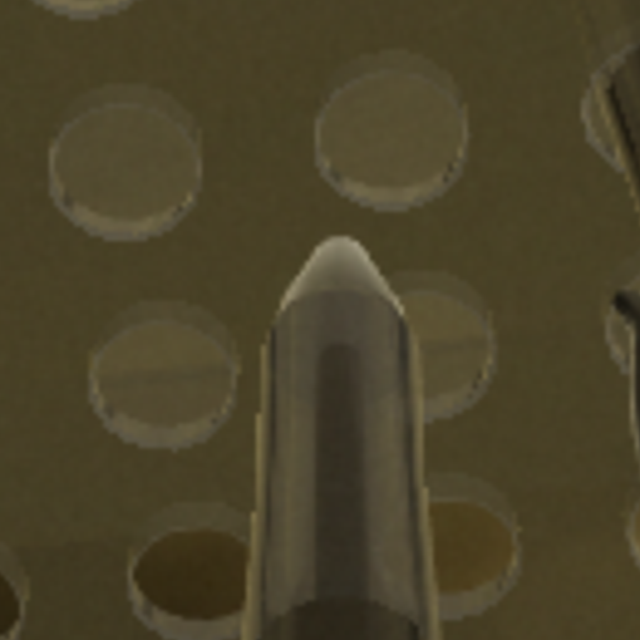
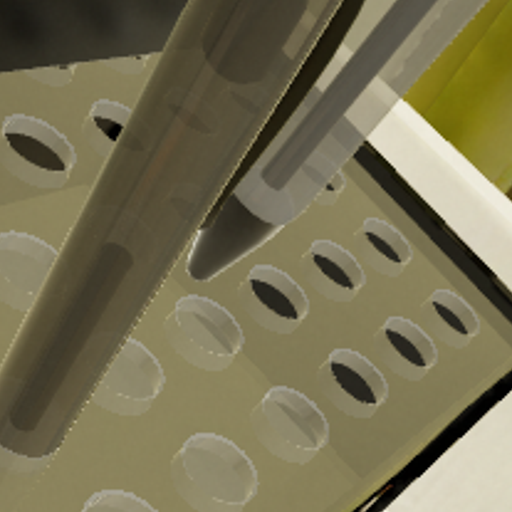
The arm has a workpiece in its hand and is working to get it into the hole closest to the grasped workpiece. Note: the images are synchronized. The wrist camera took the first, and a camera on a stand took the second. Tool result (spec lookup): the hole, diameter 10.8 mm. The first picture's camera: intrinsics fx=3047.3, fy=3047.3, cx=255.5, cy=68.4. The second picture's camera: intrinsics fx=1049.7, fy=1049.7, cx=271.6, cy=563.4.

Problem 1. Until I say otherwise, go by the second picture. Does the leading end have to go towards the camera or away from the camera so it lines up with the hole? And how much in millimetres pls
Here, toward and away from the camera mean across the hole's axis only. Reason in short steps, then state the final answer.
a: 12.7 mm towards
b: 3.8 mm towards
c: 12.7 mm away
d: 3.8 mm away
The second picture: leading end at (195, 274), hole at (125, 365)
The first picture: leading end at (340, 255), hole at (391, 141)
Let g be the gap along the axis, d the offset away from the second picture's camera, and s the offset to the right in the second picture
s ≈ 1.3 mm
In the second picture it looks 14.8 mm out along the axis: 0.78 g + 0.63 d = 14.8
In the first picture it looks -4.0 mm across the axis (right is positive): -0.9 d - 0.43 s = -4.0
Solving: g = 15.9 mm, d = 3.8 mm
=> b
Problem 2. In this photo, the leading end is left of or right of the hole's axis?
right
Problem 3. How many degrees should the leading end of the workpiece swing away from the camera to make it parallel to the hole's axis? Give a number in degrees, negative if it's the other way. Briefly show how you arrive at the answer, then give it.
Leading end at (195, 274)
30 mm back along its center line: (338, 97)
If it were straight, that would be at (321, 77)
The difference has a component of 4.3 px towards the camera
At about 3.59 px/mm, that's 4.3 / 3.59 = 1.2 mm
Its back end leans asin(1.2 / 30) = 2° that way, so its leading end points away from the camera
=> -2
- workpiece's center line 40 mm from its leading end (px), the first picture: (341, 540)
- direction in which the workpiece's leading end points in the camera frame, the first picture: [0.02, -0.36, 0.93]
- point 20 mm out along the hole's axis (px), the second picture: (192, 258)
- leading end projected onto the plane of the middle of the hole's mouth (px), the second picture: (142, 356)
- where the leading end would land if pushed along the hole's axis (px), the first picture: (338, 149)
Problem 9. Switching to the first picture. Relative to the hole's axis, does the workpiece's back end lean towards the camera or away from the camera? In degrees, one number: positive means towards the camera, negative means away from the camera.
+6
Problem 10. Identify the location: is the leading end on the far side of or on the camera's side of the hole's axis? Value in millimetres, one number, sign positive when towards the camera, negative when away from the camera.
-0.5
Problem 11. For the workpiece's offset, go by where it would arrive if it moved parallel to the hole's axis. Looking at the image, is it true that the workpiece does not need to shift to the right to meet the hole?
No
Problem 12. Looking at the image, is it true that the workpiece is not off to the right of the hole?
Yes
